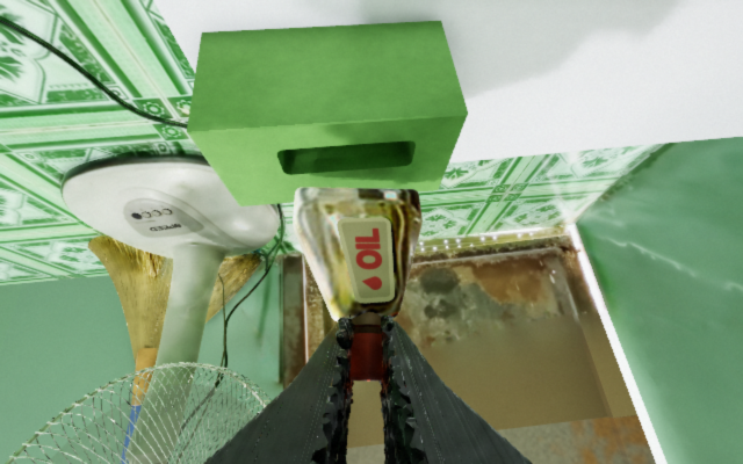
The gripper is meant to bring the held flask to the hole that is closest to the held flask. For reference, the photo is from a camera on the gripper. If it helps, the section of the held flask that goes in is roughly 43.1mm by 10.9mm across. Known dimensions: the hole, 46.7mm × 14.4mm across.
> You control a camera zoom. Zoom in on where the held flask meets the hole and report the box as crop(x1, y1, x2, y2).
crop(150, 54, 560, 464)
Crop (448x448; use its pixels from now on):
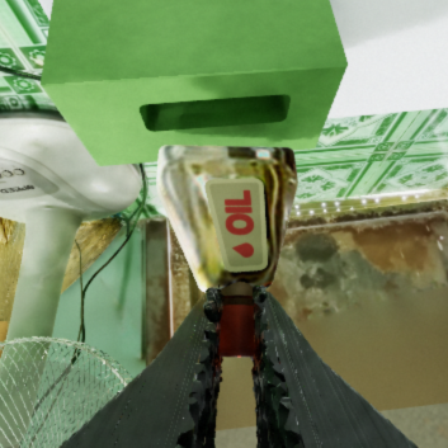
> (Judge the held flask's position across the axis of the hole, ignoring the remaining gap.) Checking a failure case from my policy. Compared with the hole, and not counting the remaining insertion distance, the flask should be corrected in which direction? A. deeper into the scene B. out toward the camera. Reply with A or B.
B
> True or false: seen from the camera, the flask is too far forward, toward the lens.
False
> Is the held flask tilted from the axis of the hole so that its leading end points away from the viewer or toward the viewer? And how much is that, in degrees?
away, 0.6°
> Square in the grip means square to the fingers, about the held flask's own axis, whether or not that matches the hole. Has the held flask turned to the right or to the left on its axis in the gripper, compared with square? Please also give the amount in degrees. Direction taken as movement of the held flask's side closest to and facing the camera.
right, 8.9°
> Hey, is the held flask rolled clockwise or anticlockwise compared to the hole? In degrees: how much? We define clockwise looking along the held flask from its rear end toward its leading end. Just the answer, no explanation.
clockwise, 9.1°
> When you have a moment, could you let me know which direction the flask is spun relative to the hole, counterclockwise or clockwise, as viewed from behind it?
Clockwise
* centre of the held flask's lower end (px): (226, 152)
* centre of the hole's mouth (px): (216, 113)
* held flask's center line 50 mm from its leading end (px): (240, 315)
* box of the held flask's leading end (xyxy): [159, 142, 294, 161]
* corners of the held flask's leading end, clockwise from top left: (159, 142), (294, 144), (285, 161), (159, 159)
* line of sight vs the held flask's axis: 58.8°
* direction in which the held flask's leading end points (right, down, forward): [-0.09, -0.91, 0.41]
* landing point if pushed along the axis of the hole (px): (223, 123)
